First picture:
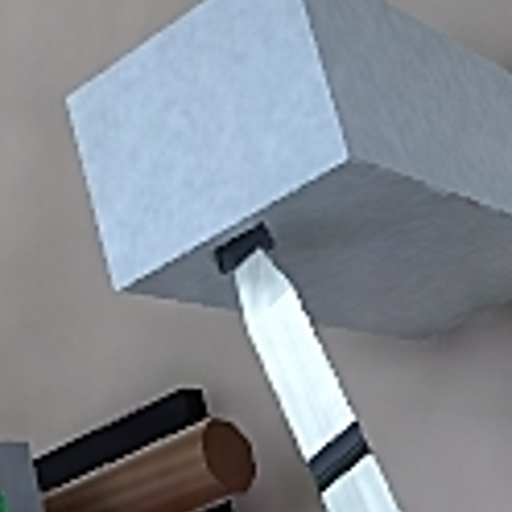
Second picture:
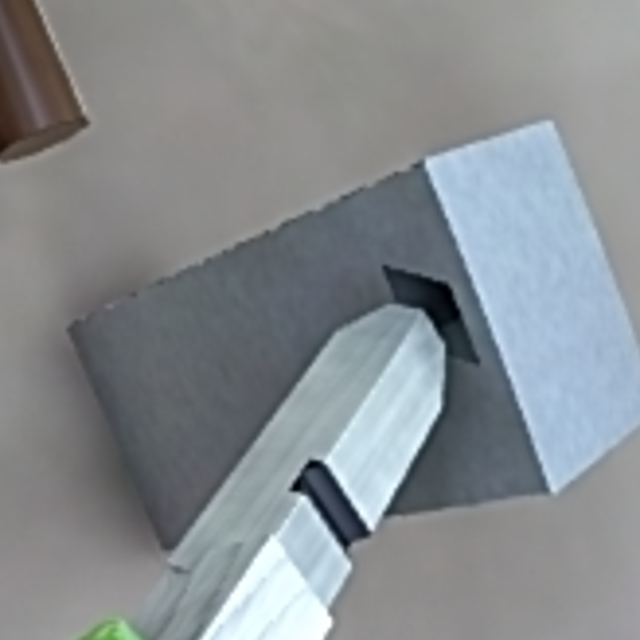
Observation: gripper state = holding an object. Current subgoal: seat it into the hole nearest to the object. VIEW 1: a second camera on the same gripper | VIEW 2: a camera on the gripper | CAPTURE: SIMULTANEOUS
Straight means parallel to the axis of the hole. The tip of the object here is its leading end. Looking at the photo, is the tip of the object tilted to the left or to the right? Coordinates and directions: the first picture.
To the left.
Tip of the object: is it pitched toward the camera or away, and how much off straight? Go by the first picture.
Away, 18°
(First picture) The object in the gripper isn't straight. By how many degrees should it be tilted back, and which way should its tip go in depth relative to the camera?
18°, tip toward the camera
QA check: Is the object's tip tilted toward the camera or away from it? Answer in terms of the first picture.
The tip is tilted 18° away from the camera.
